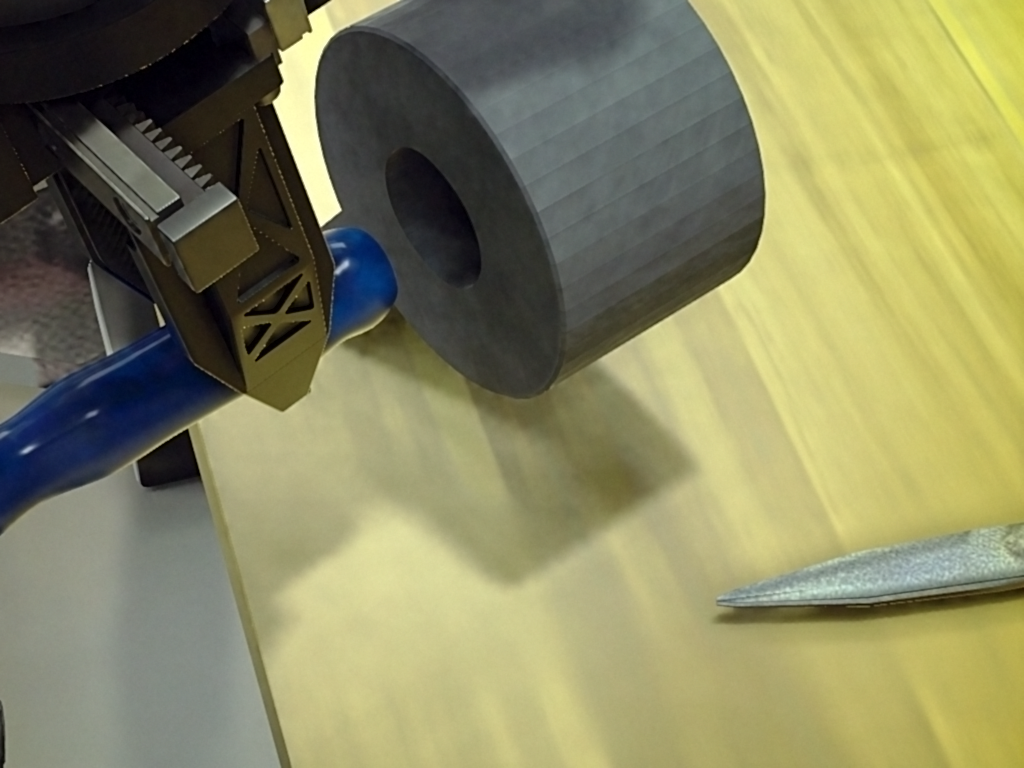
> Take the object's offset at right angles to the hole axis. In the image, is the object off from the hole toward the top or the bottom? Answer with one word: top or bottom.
bottom
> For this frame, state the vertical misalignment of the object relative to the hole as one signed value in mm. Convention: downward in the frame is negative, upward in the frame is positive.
-2.1 mm
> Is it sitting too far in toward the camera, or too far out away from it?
Too far out away from it
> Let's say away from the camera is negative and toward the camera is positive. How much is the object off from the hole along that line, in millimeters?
-2.6 mm
